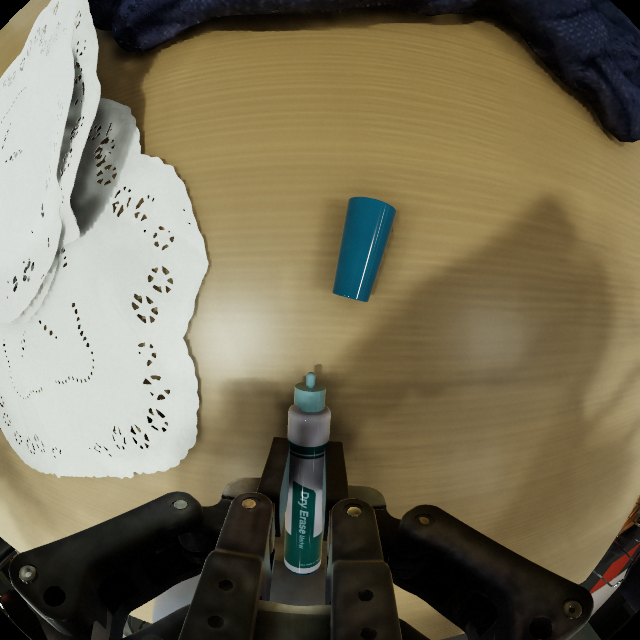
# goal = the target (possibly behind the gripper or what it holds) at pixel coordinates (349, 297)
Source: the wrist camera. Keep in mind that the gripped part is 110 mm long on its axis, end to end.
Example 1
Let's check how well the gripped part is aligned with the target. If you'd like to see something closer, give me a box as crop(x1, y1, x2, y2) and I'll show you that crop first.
crop(220, 260, 440, 480)
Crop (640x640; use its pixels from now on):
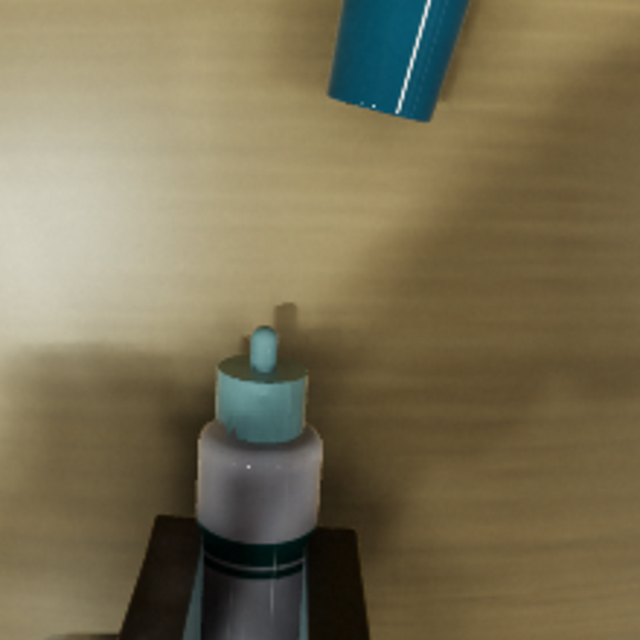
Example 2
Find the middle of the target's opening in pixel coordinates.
(377, 110)
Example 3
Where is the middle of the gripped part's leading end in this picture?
(265, 325)
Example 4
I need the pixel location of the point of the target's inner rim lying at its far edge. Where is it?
(376, 109)
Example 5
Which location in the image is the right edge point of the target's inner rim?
(424, 122)
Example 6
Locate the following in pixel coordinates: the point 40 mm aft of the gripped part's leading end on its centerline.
(252, 589)
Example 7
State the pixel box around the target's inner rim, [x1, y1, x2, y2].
[331, 98, 424, 122]
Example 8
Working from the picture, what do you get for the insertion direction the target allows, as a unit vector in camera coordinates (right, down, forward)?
[0.24, -0.96, -0.12]
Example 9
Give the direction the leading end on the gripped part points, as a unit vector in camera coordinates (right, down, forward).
[0.06, -0.99, -0.10]
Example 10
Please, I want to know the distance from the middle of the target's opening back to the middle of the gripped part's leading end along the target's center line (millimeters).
30.0 mm
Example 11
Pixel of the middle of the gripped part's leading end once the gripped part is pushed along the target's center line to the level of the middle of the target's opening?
(323, 96)
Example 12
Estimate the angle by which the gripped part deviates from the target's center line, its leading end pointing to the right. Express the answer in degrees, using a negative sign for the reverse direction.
-10.8
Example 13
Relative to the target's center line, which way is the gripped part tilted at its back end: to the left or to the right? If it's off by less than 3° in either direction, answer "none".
Right
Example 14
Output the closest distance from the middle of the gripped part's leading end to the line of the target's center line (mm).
7.0 mm
